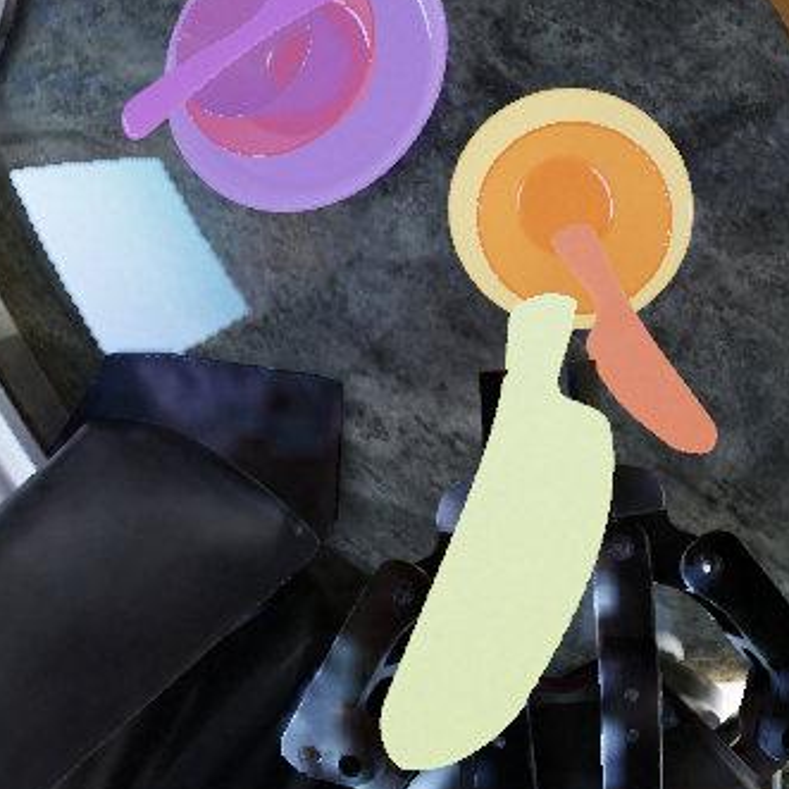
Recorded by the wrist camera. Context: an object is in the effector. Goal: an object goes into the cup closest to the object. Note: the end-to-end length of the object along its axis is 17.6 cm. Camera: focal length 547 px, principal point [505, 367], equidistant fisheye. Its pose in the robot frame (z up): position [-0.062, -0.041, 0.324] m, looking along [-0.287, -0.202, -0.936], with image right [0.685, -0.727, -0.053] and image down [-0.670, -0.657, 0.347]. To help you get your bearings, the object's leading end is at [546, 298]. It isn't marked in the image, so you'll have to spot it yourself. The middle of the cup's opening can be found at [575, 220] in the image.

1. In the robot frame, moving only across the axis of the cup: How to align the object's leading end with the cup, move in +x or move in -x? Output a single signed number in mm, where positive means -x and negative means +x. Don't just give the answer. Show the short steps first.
Move right ≈ 11.0 mm, along [0.69, -0.73, 0.00]
Move down in the image ≈ -28.4 mm, along [-0.73, -0.69, 0.00]
x: 11.0 × 0.69 + -28.4 × -0.73 = 28.3 mm
So: -28.3
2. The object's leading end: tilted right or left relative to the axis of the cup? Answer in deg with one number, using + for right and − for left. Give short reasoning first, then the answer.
Leading end at [546, 298]
50 mm back along its center line: [538, 337]
If it were straight, that would be at [549, 338]
The difference has a component of 10.7 px left
At about 3.51 px/mm, that's 10.7 / 3.51 = 3.0 mm
Its tail end leans asin(3.0 / 50) = 3° that way, so its leading end points right
So: 3
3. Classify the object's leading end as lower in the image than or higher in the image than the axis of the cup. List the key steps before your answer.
Leading end at [546, 298], cup at [575, 220]
Gap along the axis ≈ 12.1 mm
Pushed straight in, it lands at [545, 291]
Its miss has a component of 72.1 px down in the image
Scale that way ≈ 2.54 px/mm
Offset = 72.1 / 2.54 = 28.4 mm
So: Lower
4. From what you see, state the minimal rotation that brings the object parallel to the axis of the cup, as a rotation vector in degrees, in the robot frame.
[3, 2, 0]
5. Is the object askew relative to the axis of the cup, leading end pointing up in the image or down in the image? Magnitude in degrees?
0°
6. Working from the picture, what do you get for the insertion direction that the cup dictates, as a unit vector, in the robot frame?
[0.00, 0.00, -1.00]
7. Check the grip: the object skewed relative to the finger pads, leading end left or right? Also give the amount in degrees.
Right, 3°
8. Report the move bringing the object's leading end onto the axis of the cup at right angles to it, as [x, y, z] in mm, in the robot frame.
[28.2, 11.5, 0.0]
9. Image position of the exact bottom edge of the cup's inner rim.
[572, 311]
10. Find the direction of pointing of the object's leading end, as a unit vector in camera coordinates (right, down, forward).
[0.11, -0.34, 0.93]
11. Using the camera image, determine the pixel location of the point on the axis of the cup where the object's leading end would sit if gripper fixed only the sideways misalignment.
[578, 222]
